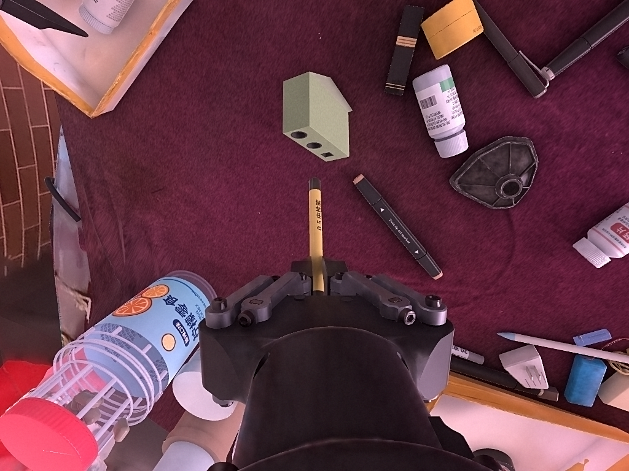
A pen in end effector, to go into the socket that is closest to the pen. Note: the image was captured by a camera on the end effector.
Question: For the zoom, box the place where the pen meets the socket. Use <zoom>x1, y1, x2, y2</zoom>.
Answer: <zoom>250, 120, 370, 240</zoom>
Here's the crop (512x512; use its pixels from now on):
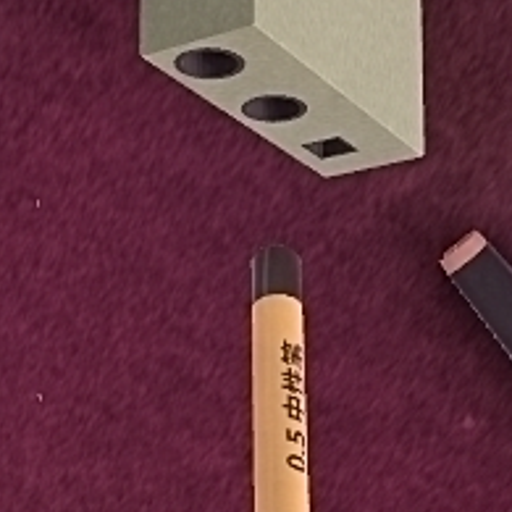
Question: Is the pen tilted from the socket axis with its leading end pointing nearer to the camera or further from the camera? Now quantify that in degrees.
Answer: Further, 20 degrees
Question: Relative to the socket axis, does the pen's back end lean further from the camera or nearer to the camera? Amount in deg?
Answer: Nearer, 20 degrees
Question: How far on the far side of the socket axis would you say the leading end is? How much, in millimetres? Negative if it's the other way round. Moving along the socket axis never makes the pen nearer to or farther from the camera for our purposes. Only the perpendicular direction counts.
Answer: -5.6
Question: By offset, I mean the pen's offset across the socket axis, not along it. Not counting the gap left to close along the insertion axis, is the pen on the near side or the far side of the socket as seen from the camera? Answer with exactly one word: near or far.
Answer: near
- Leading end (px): (275, 257)
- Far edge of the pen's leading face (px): (276, 272)
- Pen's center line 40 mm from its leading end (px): (280, 440)
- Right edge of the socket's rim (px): (300, 108)
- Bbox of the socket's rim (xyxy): [247, 97, 300, 119]
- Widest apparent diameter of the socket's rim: 53 px
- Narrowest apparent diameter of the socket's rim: 22 px
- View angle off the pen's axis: 52 degrees
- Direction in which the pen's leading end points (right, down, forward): [-0.02, -0.88, 0.47]
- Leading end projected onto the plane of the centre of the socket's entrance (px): (275, 96)
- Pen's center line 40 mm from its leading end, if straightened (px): (276, 466)
